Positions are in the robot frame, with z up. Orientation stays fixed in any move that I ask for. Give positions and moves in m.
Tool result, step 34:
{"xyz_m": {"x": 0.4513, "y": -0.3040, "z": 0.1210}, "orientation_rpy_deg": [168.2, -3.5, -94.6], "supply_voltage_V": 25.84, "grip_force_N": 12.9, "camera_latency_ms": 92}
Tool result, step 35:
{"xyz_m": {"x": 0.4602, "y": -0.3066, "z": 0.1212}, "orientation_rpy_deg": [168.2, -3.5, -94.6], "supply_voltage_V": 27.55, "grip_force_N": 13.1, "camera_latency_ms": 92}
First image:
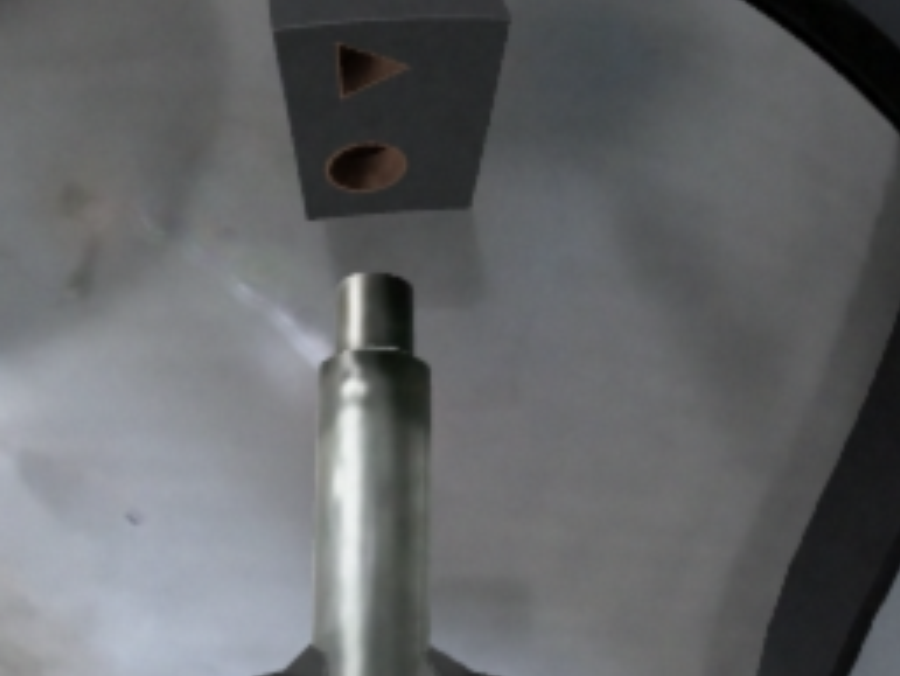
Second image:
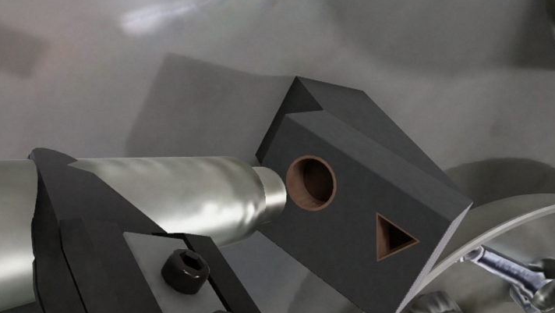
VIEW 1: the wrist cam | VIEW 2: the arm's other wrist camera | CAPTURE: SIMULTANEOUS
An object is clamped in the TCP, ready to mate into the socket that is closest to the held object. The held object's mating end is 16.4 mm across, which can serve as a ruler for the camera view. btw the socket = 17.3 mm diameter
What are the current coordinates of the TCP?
{"x": 0.4602, "y": -0.3066, "z": 0.1212}
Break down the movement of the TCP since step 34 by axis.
{"x": 0.0089, "y": -0.0026, "z": 0.0002}
